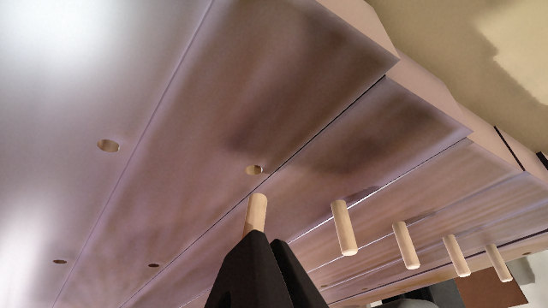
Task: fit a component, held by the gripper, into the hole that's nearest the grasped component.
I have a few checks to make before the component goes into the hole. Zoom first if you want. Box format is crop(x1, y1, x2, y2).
crop(210, 150, 310, 250)
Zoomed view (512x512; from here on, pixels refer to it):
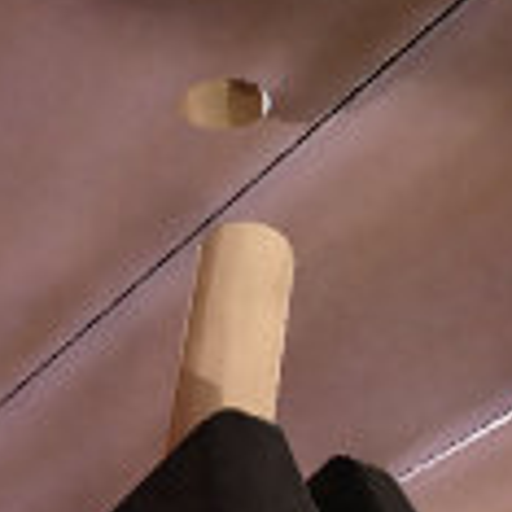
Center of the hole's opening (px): [224, 104]
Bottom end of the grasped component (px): [248, 242]
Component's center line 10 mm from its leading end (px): [223, 397]
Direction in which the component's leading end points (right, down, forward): [0.10, -0.77, 0.63]
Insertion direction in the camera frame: [-0.09, -0.80, 0.60]
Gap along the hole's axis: 0.0074 m
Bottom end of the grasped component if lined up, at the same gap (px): [231, 212]
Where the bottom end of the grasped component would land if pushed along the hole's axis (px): [241, 136]
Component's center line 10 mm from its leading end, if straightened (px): [259, 401]
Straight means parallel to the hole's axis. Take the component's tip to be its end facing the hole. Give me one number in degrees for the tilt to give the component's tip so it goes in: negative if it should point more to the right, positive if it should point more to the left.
+11°
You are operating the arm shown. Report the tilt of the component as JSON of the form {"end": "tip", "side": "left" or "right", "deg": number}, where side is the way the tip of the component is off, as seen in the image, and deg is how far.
{"end": "tip", "side": "right", "deg": 11}
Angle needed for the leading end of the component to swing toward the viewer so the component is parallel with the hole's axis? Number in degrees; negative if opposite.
3
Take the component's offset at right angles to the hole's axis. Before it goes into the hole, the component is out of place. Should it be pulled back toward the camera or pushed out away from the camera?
Pulled back
